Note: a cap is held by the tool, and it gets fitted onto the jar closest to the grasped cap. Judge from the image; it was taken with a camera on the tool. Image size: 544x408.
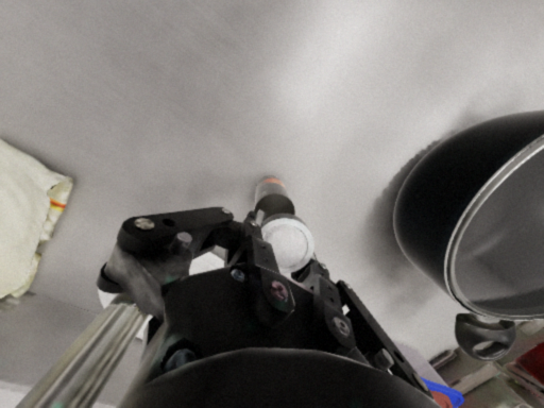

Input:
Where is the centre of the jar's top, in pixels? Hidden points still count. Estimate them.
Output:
[274, 213]
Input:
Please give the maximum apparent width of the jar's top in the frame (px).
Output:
41
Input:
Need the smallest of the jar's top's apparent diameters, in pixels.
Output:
37
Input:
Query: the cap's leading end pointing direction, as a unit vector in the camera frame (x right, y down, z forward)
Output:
[0.01, -0.22, 0.97]
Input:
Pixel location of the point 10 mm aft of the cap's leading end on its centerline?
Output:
[284, 245]
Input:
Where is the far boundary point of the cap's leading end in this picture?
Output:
[287, 263]
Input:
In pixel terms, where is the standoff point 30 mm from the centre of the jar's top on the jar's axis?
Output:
[277, 228]
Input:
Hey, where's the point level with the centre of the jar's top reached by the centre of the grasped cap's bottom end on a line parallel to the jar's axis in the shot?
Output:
[277, 214]
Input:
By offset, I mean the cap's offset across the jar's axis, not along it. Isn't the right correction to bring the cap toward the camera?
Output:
Yes
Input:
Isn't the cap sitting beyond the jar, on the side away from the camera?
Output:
Yes
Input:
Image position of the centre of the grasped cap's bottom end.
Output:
[283, 239]
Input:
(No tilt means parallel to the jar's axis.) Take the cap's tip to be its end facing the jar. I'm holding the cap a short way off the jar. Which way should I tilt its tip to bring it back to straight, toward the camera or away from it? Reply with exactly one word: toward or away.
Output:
toward
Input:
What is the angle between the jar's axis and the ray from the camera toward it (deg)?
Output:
23.7
